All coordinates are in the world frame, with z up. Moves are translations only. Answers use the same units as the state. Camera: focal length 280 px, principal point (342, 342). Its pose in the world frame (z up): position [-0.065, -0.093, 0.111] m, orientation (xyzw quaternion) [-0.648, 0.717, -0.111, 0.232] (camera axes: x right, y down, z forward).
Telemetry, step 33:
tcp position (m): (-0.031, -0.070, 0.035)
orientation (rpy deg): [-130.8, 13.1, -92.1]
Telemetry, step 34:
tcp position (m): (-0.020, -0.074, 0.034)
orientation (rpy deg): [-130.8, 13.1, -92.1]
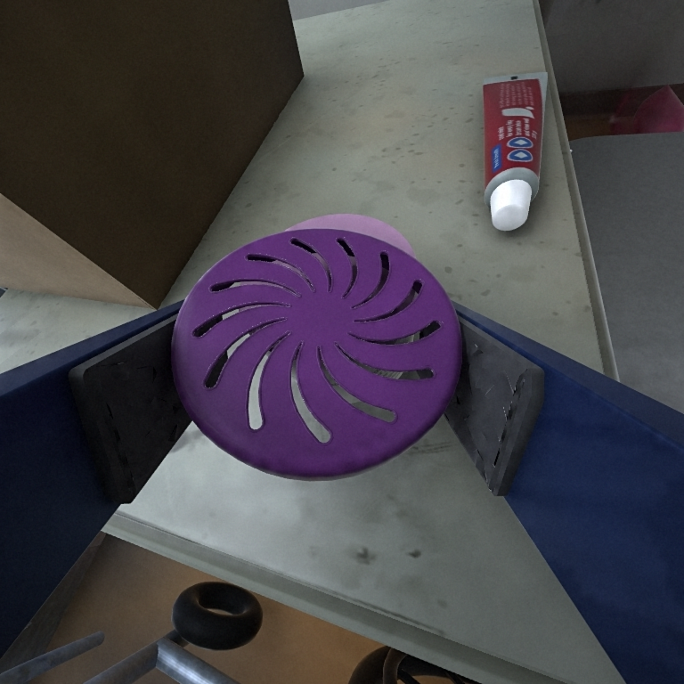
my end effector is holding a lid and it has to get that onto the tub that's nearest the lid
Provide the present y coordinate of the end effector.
-0.074 m
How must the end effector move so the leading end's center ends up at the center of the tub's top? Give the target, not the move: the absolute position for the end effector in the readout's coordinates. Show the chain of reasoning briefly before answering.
Now at (-0.020, -0.074, 0.034)
Move by (0.026, 0.001, -0.008)
x: -0.020 + 0.026 = 0.006
y: -0.074 + 0.001 = -0.073
z: 0.034 - 0.008 = 0.026
Final answer: (0.006, -0.073, 0.026)
